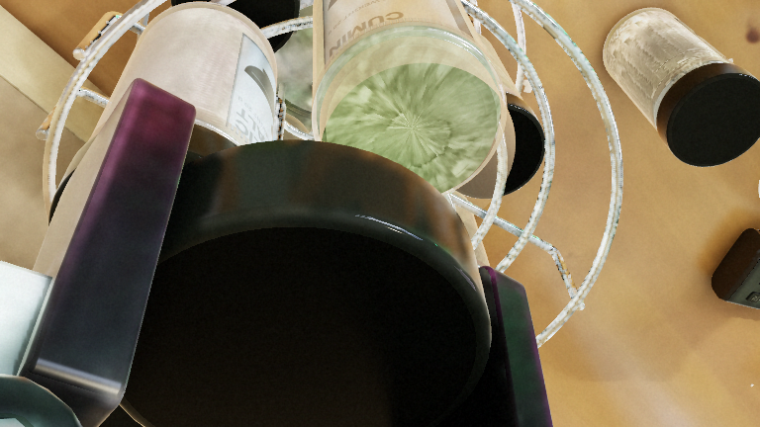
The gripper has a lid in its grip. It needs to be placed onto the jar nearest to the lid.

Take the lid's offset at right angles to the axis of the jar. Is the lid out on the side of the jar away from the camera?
No
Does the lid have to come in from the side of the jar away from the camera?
No
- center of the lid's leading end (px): [298, 286]
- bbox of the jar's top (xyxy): [325, 45, 497, 200]
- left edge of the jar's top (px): [325, 137]
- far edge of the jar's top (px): [417, 200]
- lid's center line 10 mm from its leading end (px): [297, 348]
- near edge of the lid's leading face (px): [265, 139]
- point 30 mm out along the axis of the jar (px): [429, 204]
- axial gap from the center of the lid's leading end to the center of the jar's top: 66.9 mm
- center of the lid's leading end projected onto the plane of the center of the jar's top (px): [305, 76]
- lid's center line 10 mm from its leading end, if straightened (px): [296, 342]
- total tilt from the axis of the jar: 5.5 deg
